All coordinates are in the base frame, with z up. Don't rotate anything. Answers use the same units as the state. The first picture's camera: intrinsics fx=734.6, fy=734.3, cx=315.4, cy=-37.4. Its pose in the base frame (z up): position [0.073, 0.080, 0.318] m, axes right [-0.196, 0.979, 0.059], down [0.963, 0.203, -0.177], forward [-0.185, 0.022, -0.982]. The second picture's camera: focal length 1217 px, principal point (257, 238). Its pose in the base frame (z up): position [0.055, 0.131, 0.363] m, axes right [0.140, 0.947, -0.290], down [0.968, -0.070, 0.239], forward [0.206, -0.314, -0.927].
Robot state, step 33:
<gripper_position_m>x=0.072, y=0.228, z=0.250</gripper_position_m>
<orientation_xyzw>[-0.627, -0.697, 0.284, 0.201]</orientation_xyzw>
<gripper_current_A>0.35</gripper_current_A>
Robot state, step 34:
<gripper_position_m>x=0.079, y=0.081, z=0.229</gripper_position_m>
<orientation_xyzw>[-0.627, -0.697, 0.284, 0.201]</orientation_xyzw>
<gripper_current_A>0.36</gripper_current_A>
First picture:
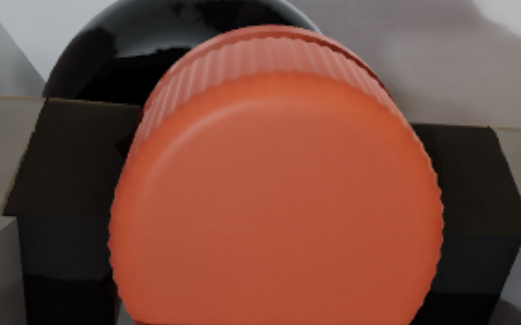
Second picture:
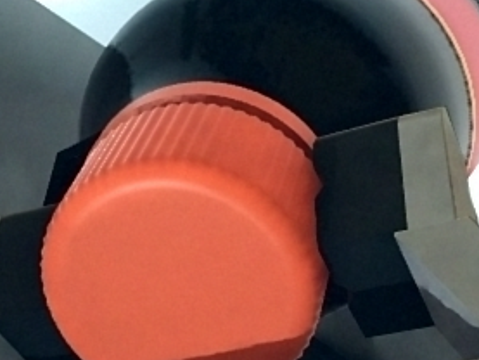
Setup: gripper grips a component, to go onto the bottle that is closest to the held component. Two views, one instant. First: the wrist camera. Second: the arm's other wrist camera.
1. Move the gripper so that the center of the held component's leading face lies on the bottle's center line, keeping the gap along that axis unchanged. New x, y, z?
x=0.081, y=0.068, z=0.229
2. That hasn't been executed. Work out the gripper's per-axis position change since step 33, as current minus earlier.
x=0.007, y=-0.147, z=-0.021
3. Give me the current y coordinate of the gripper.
0.081
